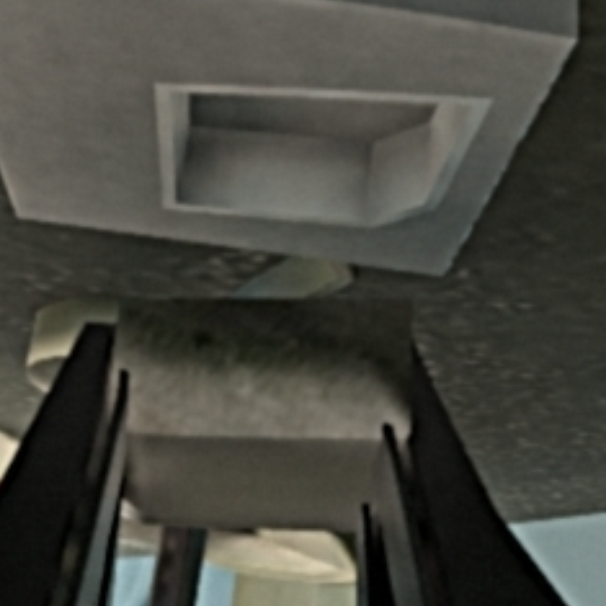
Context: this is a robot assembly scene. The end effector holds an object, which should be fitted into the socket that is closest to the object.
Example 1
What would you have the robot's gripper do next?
Tilt the object's tail end 4° left, pivoting on its leading end. Move the object 3.4 mm right. Then push it straight in.

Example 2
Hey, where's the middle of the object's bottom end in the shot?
(256, 342)

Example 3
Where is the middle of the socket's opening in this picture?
(306, 159)

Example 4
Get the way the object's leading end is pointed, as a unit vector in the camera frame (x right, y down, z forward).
[0.06, -0.93, 0.36]

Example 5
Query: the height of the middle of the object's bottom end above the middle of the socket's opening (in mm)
25.9 mm

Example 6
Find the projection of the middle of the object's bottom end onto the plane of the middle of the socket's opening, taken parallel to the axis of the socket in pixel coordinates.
(281, 156)

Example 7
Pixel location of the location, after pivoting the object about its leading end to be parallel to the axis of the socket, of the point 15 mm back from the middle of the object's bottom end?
(240, 458)
